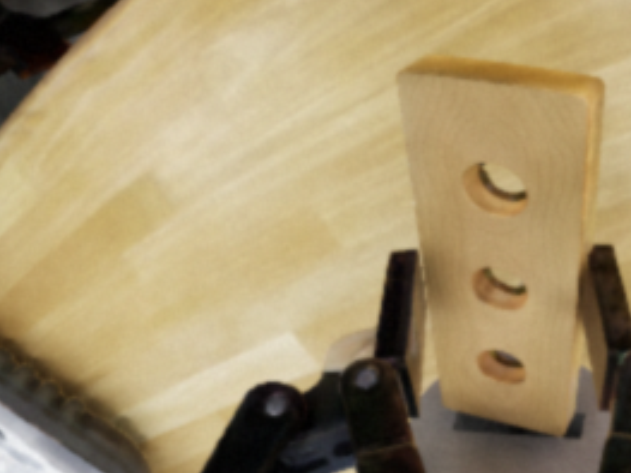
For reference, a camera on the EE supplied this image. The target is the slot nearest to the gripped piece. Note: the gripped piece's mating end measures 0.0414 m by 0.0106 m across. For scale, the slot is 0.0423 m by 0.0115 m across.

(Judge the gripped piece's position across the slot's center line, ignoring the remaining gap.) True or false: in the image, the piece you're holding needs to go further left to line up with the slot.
False
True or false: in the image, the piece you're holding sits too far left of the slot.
True
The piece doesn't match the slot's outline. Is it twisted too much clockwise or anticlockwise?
clockwise
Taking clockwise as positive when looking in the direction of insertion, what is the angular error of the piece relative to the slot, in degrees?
11°
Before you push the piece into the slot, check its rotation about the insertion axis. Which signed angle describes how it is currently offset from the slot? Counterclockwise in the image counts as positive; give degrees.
-11°
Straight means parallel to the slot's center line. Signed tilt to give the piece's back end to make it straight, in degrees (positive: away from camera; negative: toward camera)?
+8°
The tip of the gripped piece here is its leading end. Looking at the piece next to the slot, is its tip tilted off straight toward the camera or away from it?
Its tip is tilted off away from the camera.
